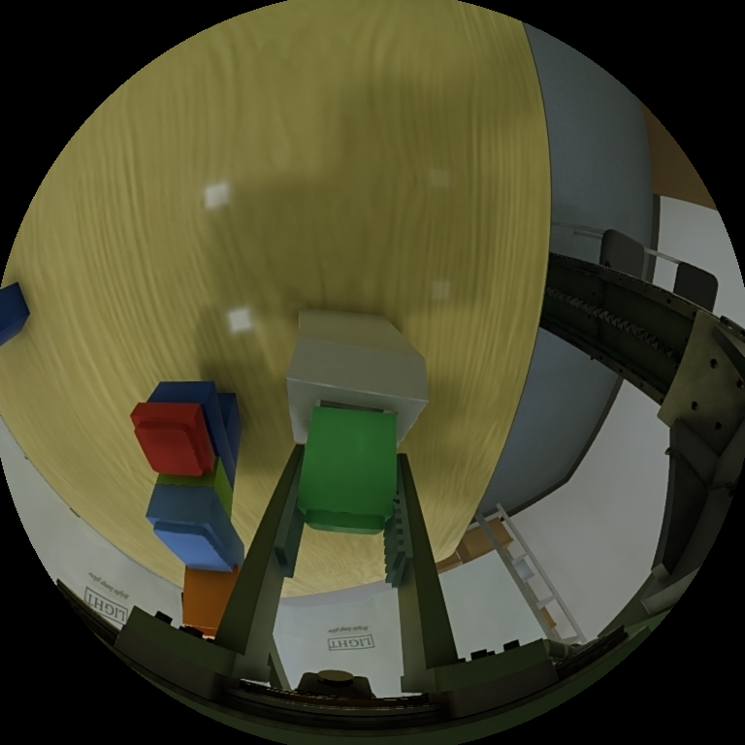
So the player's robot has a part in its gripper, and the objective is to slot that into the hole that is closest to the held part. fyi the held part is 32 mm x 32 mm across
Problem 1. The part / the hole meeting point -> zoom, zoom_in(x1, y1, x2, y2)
zoom_in(230, 340, 480, 590)
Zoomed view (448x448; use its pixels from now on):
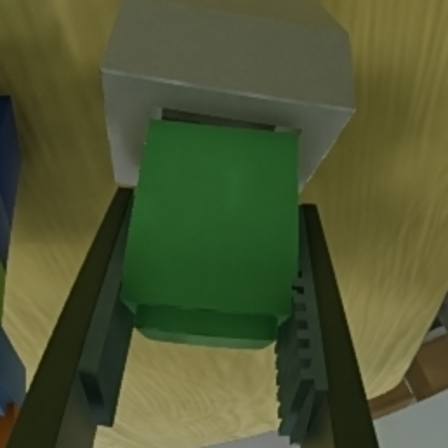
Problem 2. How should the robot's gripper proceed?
Roll the part 5° clockwise, as seen from its tail end. Move the part 0.8 mm left and 3.1 mm to the far side. Then guide it straight in.
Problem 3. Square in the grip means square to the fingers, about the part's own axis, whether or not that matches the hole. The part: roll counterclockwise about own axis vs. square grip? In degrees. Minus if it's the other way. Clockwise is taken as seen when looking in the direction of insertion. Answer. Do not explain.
0
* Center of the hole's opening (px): [218, 153]
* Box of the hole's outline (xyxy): [150, 105, 303, 189]
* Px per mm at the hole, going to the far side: 1.9
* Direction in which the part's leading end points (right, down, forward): [0.05, -0.77, 0.64]
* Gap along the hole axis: 3.3 mm
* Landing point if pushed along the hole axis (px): [222, 148]
